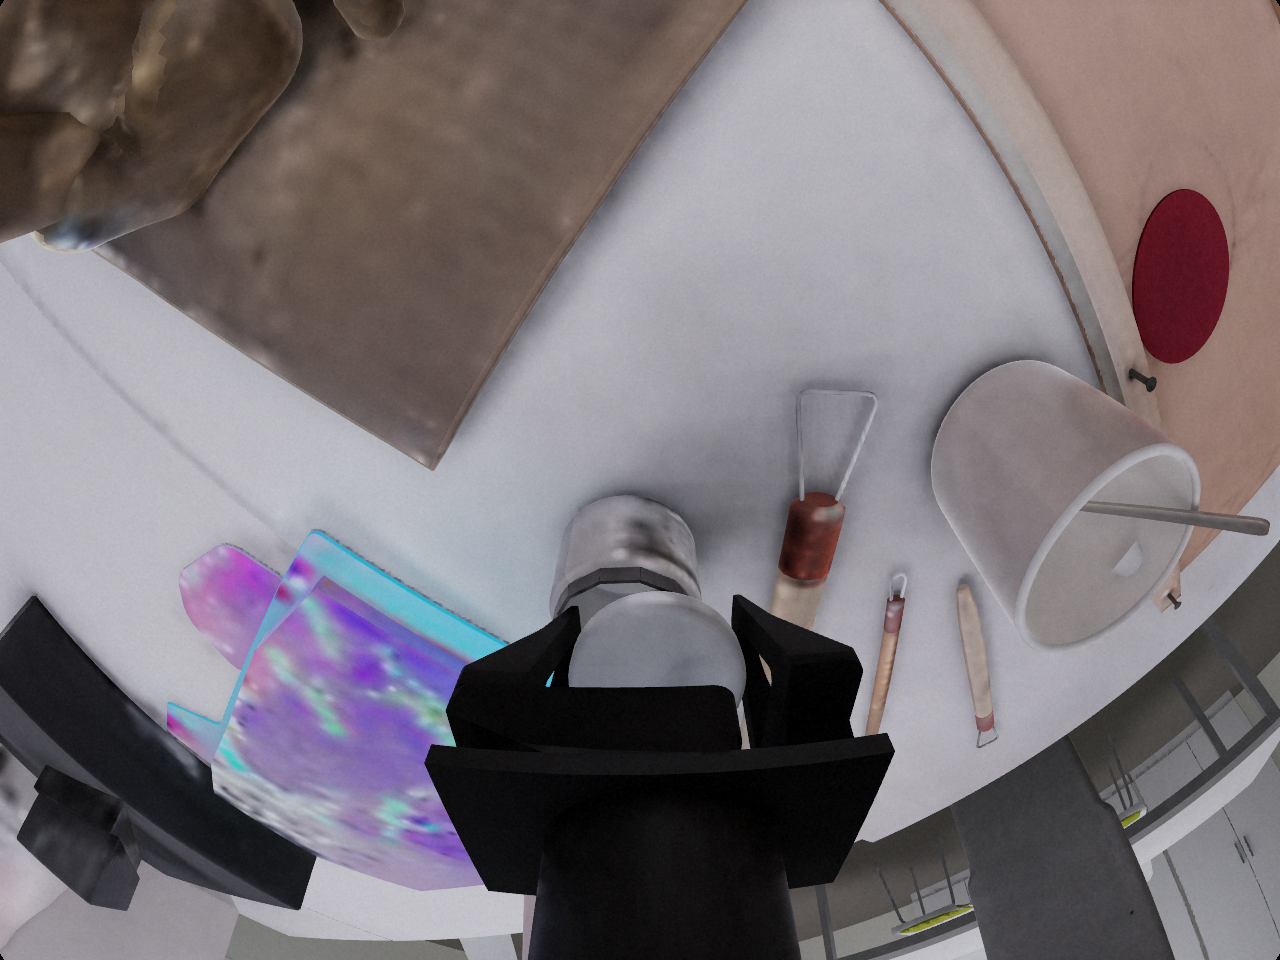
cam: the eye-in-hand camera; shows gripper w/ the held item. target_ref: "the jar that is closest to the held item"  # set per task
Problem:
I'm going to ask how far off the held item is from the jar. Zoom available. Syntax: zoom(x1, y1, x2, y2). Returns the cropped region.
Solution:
zoom(470, 430, 870, 830)
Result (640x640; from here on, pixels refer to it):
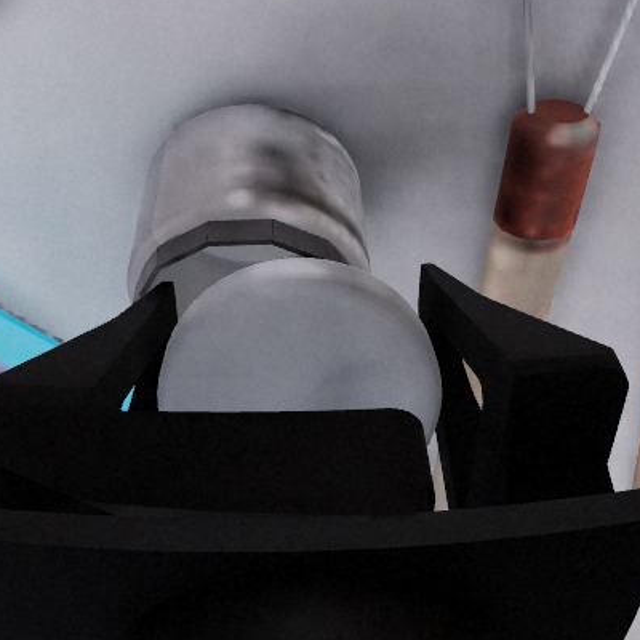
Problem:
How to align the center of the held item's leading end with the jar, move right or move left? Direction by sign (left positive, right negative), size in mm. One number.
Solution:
11.6
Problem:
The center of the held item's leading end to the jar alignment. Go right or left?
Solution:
left
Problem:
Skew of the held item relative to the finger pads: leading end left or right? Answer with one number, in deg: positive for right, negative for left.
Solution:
0
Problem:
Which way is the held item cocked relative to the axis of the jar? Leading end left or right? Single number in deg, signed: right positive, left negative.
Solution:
1
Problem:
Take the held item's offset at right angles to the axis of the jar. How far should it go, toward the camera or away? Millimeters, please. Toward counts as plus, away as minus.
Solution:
+1.5 mm
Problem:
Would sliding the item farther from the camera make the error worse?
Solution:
Yes
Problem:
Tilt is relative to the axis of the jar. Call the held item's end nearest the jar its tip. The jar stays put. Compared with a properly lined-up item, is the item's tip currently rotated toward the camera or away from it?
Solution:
The tip is rotated 22° away from the camera.
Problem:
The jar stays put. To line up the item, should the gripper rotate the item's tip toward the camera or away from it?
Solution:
Rotate the tip 22° toward the camera.
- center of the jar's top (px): (248, 324)
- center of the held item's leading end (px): (299, 383)
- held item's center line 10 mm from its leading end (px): (300, 406)
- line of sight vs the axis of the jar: 47°
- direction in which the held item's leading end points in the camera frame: [0.01, -0.16, 0.99]
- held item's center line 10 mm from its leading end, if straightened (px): (300, 419)
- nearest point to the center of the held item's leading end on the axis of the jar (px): (246, 379)
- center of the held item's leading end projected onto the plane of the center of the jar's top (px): (297, 328)
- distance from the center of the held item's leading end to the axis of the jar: 11.7 mm
